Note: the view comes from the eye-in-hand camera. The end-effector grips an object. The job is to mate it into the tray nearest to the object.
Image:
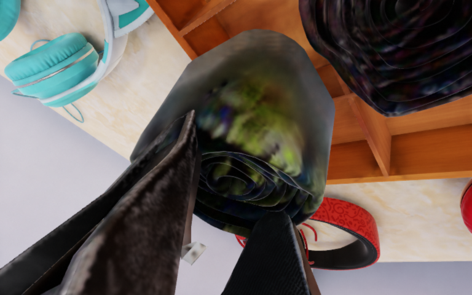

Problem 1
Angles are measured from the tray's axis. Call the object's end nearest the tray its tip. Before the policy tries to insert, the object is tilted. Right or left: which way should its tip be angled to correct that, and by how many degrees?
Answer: Right, 5 degrees
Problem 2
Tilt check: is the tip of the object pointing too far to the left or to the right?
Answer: left
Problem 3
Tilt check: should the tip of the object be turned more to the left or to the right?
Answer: right
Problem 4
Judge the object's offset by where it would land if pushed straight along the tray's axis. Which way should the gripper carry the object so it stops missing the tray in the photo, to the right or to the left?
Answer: It should carry it to the left.
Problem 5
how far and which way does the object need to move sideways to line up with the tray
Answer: 9 mm left
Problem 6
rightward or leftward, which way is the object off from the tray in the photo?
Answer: rightward
